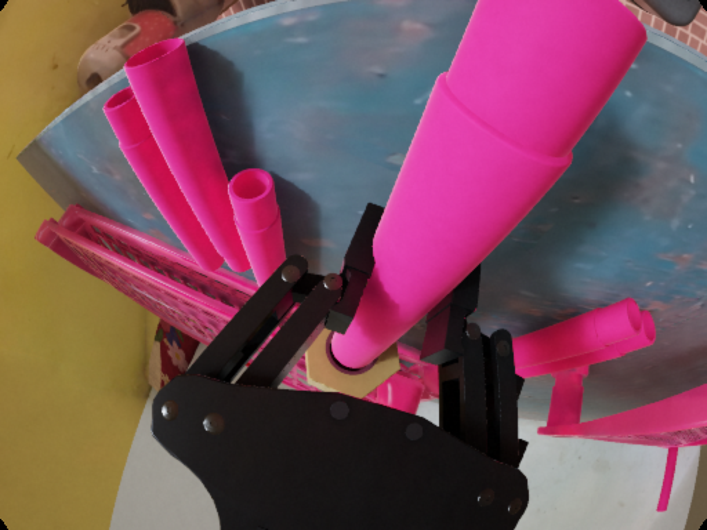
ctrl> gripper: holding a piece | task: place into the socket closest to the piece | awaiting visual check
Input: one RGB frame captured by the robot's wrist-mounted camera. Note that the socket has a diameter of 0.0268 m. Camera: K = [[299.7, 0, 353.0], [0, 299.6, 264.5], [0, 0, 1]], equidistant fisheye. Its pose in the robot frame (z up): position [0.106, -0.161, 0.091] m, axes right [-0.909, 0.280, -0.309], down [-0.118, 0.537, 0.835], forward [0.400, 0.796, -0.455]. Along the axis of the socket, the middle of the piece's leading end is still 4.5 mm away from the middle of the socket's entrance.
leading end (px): x=354, y=345
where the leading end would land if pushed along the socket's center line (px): x=353, y=346
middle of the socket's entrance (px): x=353, y=347
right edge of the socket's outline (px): x=376, y=348
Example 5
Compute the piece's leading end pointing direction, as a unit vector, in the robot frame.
[0.44, 0.89, 0.07]
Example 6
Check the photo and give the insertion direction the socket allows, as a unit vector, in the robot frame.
[0.45, 0.89, 0.00]
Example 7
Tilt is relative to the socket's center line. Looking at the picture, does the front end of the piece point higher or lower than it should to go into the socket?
lower
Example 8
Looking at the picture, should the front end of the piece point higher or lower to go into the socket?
higher
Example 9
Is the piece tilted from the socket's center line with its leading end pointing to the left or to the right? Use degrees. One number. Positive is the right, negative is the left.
-1
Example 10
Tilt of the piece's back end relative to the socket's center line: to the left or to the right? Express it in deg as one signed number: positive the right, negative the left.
1
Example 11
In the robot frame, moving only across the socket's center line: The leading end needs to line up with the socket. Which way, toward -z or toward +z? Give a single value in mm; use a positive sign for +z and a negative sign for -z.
1
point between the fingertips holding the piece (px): x=416, y=244
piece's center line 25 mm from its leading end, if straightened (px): x=363, y=336
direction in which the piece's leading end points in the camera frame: [-0.17, 0.49, 0.86]
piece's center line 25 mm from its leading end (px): x=363, y=333
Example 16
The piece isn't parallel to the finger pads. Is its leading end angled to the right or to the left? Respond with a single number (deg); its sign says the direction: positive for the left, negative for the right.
0
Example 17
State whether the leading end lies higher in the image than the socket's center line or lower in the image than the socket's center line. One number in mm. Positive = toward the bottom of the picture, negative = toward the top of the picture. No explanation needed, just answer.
-1
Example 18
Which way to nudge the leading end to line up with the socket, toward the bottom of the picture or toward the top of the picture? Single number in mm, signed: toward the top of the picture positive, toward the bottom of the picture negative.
-1
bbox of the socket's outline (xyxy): [329, 325, 376, 371]
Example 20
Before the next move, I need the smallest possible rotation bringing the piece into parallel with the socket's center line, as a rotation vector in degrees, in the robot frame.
[-4, 2, 0]
